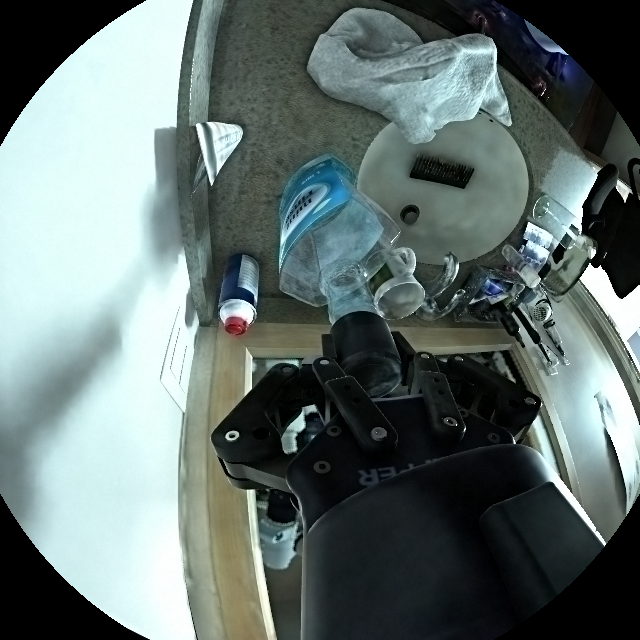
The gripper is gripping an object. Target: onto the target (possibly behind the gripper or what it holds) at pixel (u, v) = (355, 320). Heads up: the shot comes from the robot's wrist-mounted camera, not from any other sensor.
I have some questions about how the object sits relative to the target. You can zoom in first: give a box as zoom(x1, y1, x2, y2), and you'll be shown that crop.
zoom(290, 290, 440, 440)
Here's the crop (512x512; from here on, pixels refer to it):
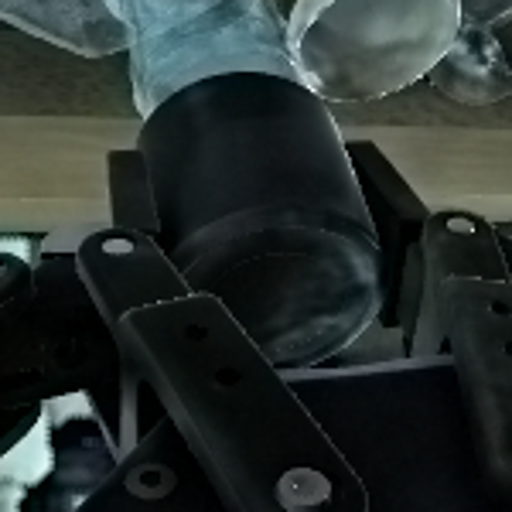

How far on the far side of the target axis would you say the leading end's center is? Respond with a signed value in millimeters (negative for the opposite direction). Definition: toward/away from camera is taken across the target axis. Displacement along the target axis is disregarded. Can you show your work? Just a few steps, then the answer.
Leading end at [236, 157], target at [225, 105]
Gap along the axis ≈ 11.2 mm
Pushed straight on, it lands at [225, 114]
Its miss has a component of 8.8 px away from the camera
Scale that way ≈ 2.85 px/mm
Offset = 8.8 / 2.85 = 3.1 mm
Answer: 3.1

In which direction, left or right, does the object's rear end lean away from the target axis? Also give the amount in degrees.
0°

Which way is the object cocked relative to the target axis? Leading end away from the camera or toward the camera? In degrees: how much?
Away, 19°
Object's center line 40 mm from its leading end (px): [272, 296]
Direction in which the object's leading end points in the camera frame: [-0.03, -0.54, 0.84]
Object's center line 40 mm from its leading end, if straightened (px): [284, 333]
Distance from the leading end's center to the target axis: 3.2 mm
